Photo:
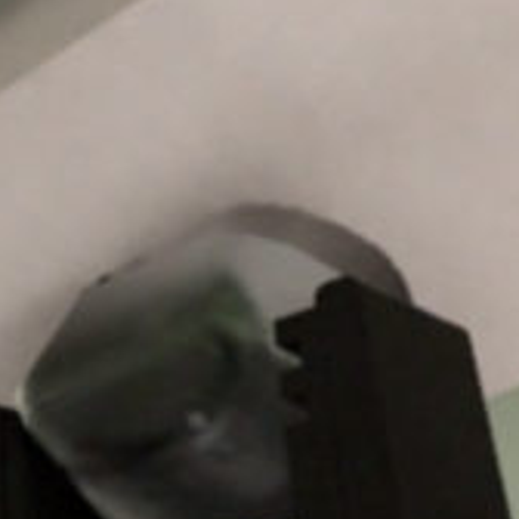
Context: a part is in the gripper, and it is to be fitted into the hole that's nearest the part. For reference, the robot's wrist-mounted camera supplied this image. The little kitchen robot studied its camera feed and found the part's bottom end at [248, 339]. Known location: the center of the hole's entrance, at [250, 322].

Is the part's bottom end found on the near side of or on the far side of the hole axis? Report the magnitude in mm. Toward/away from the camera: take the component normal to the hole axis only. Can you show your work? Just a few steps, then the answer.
Leading end at [248, 339], hole at [250, 322]
Gap along the axis ≈ 6.4 mm
Pushed straight in, it lands at [252, 291]
Its miss has a component of 31.2 px to the near side
Scale that way ≈ 8.78 px/mm
Offset = 31.2 / 8.78 = 3.6 mm
Answer: 3.6 mm to the near side

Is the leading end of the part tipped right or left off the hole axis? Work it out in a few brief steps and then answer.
Leading end at [248, 339]
10 mm back along its center line: [212, 416]
If it were straight, that would be at [240, 421]
The difference has a component of 29.0 px left
At about 12.66 px/mm, that's 29.0 / 12.66 = 2.3 mm
Its tail end leans asin(2.3 / 10) = 13° that way, so its leading end points right
Answer: Right

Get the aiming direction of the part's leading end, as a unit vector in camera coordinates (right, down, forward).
[0.31, -0.54, 0.78]

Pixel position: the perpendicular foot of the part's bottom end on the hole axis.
[246, 370]
